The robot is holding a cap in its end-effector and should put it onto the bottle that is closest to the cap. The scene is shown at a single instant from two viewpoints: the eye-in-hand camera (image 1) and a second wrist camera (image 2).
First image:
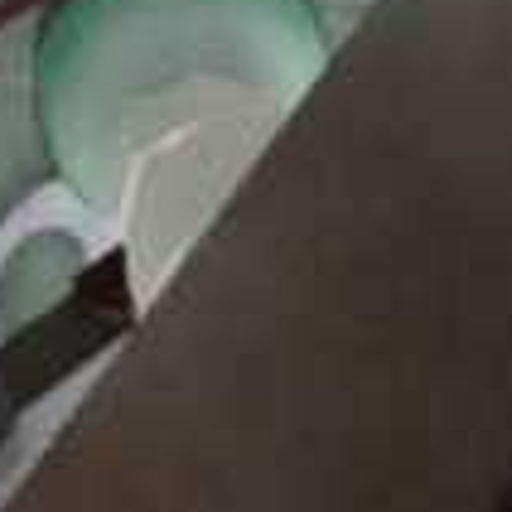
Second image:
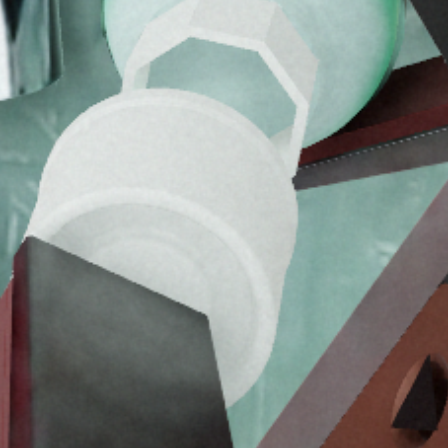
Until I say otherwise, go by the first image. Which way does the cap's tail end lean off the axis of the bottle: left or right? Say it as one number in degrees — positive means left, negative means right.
0
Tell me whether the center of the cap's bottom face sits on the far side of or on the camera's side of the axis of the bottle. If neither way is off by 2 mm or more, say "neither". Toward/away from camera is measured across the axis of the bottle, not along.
camera's side
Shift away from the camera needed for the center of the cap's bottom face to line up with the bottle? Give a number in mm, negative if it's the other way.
3.1
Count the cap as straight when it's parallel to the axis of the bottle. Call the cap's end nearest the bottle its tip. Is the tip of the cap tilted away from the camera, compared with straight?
Yes
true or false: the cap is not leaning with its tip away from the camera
false
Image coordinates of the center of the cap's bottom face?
(258, 238)
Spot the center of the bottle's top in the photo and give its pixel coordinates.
(215, 212)
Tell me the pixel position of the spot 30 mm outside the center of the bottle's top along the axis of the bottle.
(243, 325)
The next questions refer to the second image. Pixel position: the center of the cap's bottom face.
(169, 201)
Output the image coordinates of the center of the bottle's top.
(209, 119)
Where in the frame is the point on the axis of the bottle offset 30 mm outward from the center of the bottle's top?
(175, 213)
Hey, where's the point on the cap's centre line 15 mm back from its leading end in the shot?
(153, 262)
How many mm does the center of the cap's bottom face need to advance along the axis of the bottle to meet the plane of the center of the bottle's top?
17.0 mm
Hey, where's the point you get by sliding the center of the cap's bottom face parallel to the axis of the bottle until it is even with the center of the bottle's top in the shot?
(188, 149)
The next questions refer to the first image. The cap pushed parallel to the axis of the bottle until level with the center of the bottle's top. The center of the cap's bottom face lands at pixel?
(241, 180)
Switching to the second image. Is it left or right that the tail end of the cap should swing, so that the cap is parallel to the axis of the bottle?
left
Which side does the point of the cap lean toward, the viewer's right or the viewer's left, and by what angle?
The viewer's left, 3°
